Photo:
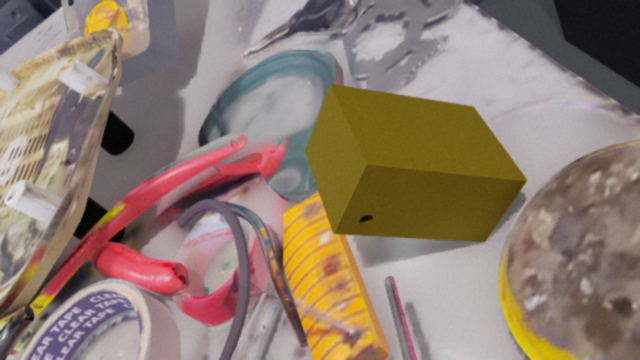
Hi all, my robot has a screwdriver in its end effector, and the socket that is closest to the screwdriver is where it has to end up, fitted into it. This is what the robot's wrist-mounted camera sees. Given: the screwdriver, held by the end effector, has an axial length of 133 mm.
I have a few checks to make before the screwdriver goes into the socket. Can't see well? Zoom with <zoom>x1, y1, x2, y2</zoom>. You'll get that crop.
<zoom>300, 190, 470, 360</zoom>
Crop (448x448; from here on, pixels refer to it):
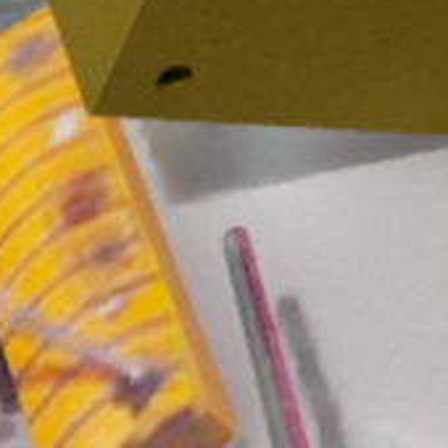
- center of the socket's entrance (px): (174, 78)
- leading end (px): (234, 237)
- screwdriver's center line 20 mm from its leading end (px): (265, 338)
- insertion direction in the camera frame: [-0.24, -0.66, 0.71]
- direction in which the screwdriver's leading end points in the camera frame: [-0.09, -0.47, 0.88]
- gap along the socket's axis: 22.6 mm
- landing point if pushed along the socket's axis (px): (184, 114)

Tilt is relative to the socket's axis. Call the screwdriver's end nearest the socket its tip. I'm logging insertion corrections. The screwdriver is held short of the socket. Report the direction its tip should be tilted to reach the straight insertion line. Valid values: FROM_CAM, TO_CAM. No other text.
TO_CAM

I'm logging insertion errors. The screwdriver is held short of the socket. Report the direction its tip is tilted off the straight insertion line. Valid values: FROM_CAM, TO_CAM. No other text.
FROM_CAM

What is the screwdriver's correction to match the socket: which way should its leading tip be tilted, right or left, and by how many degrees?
Left, 3 degrees

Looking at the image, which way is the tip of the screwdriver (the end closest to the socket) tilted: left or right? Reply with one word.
right

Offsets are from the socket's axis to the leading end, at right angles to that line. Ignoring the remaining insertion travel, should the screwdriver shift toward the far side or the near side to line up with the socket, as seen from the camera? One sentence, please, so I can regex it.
It should shift toward the near side.
